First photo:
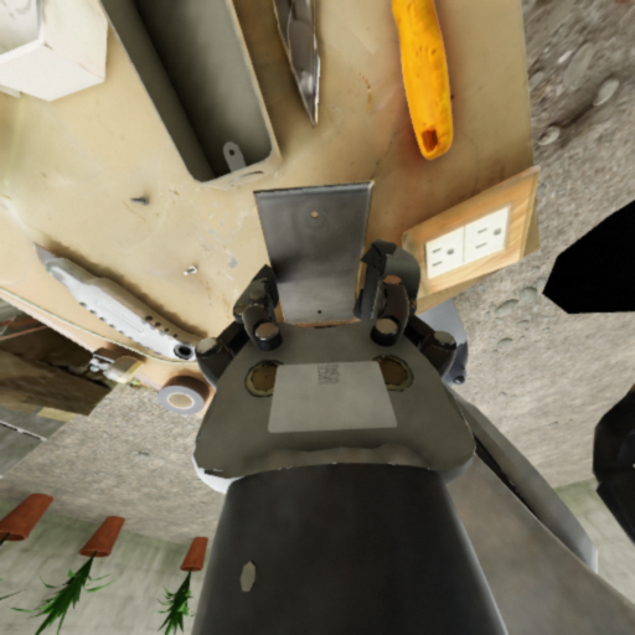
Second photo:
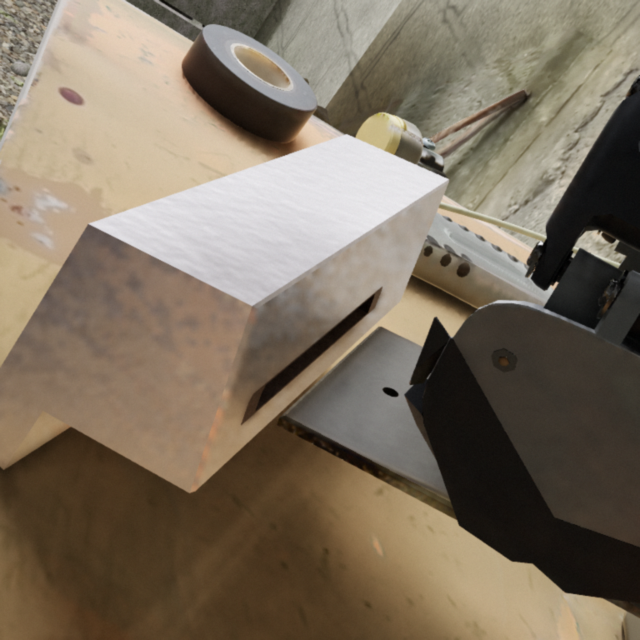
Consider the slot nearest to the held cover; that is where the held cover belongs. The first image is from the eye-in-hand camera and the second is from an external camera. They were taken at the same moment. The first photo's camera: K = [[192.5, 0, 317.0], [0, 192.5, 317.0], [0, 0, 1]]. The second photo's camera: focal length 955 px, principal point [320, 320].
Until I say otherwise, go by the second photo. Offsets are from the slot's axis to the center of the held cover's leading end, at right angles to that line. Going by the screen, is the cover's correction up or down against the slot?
The correction is up on the screen.
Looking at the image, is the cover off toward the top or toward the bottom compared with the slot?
It's off toward the bottom of the image.
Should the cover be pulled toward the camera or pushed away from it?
pulled
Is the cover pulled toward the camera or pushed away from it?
pushed
